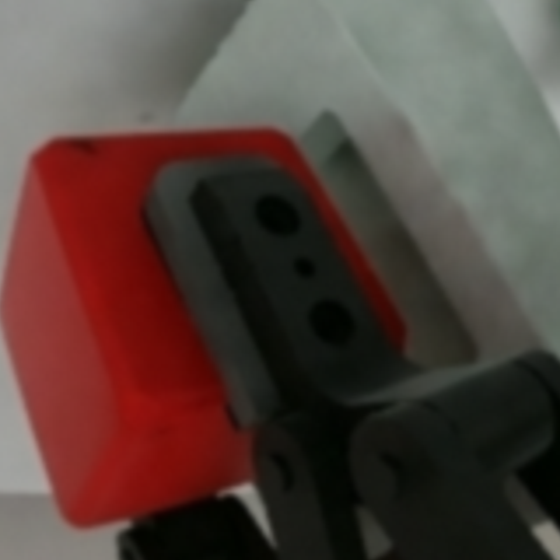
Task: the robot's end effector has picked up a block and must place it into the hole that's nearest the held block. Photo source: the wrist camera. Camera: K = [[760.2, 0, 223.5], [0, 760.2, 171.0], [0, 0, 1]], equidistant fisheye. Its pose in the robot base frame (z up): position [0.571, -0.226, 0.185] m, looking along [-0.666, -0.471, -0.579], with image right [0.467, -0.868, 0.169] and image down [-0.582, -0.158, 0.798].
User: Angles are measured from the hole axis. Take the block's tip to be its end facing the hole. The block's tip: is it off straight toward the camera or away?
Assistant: Toward, by 7°.
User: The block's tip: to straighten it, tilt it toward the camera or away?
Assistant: Away, by 7°.
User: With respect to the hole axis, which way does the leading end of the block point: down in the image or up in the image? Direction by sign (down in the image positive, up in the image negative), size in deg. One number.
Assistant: 5
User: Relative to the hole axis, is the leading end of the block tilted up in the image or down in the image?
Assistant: down
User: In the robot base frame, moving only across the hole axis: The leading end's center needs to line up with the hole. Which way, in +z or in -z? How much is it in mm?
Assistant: 0.0 mm
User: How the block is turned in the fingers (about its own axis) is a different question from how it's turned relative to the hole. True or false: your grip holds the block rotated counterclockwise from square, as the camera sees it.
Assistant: True
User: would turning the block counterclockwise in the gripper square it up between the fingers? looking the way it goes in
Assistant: no
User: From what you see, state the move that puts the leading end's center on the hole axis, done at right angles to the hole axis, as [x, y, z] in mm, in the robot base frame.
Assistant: [-0.4, 0.0, 0.0]
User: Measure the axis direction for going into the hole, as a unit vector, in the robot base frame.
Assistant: [0.00, -0.95, -0.31]
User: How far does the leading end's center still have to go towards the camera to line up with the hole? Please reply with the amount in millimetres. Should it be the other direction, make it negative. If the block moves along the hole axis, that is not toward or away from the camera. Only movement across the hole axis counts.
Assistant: -0.4
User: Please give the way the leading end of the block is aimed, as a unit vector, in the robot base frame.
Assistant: [0.10, -0.97, -0.20]
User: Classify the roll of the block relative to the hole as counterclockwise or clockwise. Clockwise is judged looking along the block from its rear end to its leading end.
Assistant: counterclockwise
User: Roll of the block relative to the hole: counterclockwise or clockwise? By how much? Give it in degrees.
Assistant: counterclockwise, 8°
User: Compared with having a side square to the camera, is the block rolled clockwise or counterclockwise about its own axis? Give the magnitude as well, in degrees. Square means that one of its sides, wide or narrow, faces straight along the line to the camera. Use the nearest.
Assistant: counterclockwise, 28°
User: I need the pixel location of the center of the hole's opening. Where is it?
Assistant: (318, 298)
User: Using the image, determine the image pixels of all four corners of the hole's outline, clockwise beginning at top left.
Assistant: (329, 103), (484, 358), (306, 463), (199, 253)
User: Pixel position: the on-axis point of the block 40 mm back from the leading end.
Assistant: (88, 343)
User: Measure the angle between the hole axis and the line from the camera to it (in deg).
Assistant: 46°
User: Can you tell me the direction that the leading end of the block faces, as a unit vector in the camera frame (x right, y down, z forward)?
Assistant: [0.86, -0.07, 0.51]
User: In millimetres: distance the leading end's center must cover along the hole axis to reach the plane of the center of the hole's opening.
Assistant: 7.0 mm
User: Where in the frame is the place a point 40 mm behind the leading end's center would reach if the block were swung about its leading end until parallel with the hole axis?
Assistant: (105, 359)
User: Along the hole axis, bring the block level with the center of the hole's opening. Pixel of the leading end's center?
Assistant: (320, 297)
